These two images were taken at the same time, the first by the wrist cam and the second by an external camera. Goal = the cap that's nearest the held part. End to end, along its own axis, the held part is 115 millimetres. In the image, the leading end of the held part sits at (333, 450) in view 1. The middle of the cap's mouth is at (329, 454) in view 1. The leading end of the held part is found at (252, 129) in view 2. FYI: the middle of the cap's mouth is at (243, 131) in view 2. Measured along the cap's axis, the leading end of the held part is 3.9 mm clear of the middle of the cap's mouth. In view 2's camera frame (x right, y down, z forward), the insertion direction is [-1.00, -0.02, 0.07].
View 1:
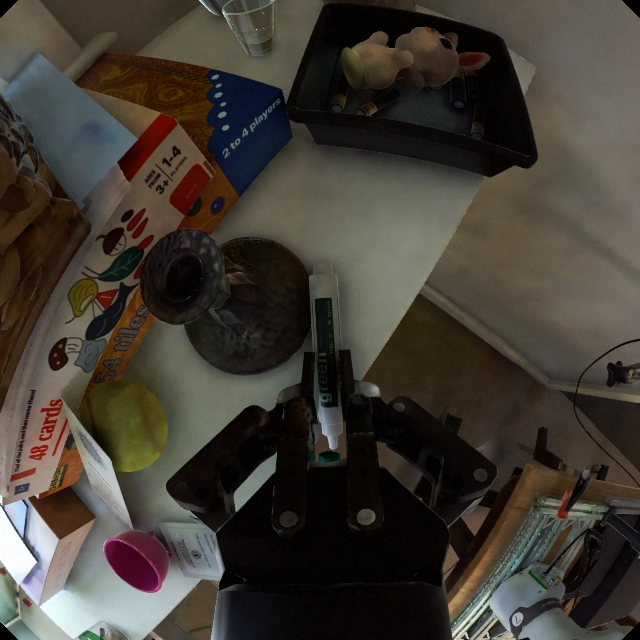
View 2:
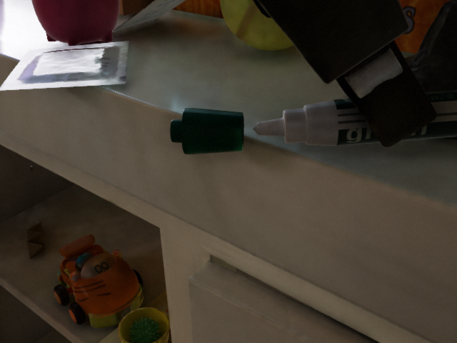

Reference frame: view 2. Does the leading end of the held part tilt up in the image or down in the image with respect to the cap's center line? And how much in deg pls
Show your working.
Leading end at (252, 129)
50 mm back along its center line: (384, 119)
If it were straight, that would be at (385, 131)
The difference has a component of 11.9 px up in the image
At about 2.66 px/mm, that's 11.9 / 2.66 = 4.5 mm
Its back end leans asin(4.5 / 50) = 5° that way, so its leading end points down in the image
So: down, 5 degrees
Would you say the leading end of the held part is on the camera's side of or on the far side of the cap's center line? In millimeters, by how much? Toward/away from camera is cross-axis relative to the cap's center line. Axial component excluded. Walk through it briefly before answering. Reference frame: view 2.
View 2: leading end at (252, 129), cap at (243, 131)
View 1: leading end at (333, 450), cap at (329, 454)
Let g be the gap along the axis, d the offset away from view 2's camera, and s the offset downward in view 2
s ≈ -1.1 mm
In view 2 it looks 3.8 mm out along the axis: 1.0 g + 0.05 d = 3.8
In view 1 it looks 2.6 mm across the axis (right is positive): -0.88 d + 0.47 s = 2.6
Solving: g = 4.0 mm, d = -3.5 mm
So: camera's side, 3.5 mm
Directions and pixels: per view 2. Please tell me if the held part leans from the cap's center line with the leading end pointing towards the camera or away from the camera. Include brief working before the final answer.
If it were straight, the held part would be seen about 88° from end-on
It's seen about 90° from end-on
Its back end leans 90 - 88 = 2° away from the camera, so its leading end points towards the camera
So: towards
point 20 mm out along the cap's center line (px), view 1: (329, 425)
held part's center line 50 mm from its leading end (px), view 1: (329, 373)
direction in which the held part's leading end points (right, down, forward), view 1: [0.06, 1.00, -0.02]
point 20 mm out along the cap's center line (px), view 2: (294, 132)
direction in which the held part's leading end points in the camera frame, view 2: [-1.00, 0.07, 0.05]
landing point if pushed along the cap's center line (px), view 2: (242, 129)
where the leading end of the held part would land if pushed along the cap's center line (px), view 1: (333, 456)
